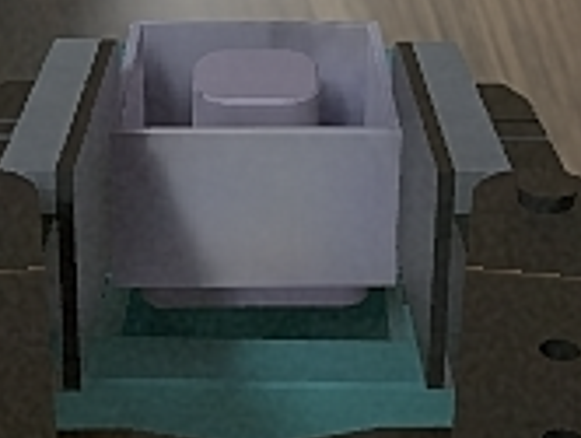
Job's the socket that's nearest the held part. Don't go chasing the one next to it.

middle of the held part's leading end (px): (255, 246)
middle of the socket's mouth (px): (256, 259)
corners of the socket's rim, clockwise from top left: (131, 192), (389, 197), (409, 342), (93, 336)
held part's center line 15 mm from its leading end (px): (255, 138)
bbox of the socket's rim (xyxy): [93, 192, 409, 342]
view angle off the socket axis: 61°
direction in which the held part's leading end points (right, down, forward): [-0.02, 0.94, 0.35]
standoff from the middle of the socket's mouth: 2.0 mm
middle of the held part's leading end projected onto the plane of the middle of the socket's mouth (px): (255, 261)
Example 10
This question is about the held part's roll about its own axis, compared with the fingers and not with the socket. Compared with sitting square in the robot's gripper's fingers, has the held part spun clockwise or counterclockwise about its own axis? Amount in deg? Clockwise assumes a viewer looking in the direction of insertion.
0°
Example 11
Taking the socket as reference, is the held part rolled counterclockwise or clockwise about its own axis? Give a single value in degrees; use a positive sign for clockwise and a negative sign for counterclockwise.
-2
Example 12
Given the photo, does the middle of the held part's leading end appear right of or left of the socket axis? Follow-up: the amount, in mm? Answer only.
left, 0.2 mm
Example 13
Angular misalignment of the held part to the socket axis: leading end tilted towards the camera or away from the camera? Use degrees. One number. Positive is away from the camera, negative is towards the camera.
3
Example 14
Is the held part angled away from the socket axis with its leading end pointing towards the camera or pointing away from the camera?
away
